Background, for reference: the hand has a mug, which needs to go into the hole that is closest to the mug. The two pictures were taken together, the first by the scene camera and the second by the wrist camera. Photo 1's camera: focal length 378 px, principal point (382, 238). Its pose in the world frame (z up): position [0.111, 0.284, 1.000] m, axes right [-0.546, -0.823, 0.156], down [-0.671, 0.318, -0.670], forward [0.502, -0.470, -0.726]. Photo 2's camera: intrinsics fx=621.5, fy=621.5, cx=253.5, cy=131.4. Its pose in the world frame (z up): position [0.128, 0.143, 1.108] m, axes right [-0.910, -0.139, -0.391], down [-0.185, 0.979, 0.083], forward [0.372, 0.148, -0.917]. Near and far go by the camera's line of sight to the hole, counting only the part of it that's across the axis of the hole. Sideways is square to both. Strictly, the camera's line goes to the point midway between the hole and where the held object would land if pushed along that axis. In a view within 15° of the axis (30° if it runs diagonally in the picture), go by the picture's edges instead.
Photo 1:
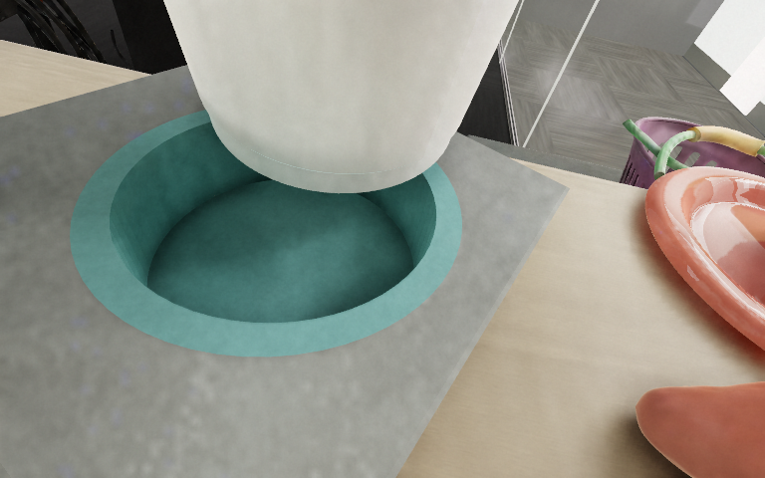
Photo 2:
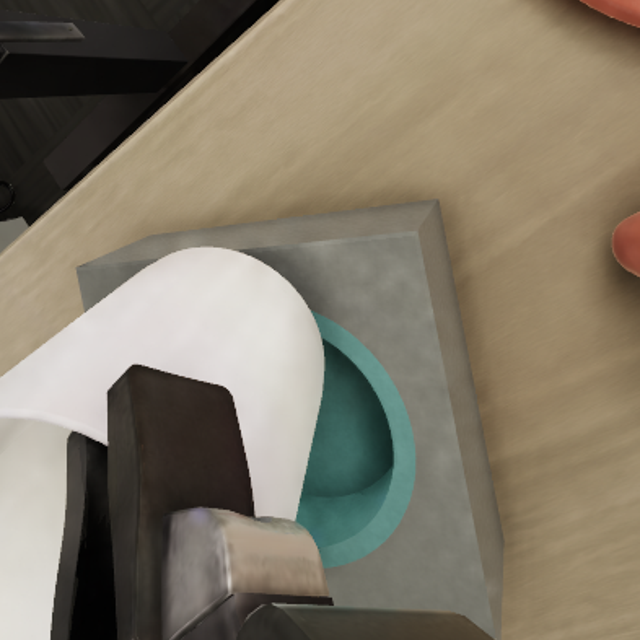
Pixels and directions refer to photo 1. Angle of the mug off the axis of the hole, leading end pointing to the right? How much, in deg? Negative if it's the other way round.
1

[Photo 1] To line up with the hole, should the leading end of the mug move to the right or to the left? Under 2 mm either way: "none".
Left

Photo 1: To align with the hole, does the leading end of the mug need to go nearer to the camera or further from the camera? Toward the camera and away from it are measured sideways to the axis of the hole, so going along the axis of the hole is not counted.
Nearer

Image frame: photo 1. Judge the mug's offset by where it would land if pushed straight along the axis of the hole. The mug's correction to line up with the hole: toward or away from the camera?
Toward

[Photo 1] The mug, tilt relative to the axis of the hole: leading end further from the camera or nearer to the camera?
Further
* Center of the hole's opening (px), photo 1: (288, 190)
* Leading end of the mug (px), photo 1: (337, 103)
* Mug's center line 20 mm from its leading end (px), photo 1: (342, 29)
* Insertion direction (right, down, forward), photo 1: [-0.16, 0.67, 0.73]
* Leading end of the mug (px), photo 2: (218, 349)
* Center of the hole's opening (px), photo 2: (279, 435)
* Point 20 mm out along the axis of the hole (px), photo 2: (253, 474)
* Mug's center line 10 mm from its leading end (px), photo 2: (207, 368)
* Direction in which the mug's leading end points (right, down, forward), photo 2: [0.27, -0.20, 0.94]
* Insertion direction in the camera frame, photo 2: [0.39, -0.08, 0.92]
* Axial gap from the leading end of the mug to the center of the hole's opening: 7 mm
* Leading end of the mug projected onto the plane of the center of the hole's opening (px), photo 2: (228, 340)
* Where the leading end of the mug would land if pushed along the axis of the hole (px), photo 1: (335, 125)

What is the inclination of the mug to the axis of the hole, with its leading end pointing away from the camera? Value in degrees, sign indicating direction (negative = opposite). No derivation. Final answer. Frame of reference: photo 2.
-1
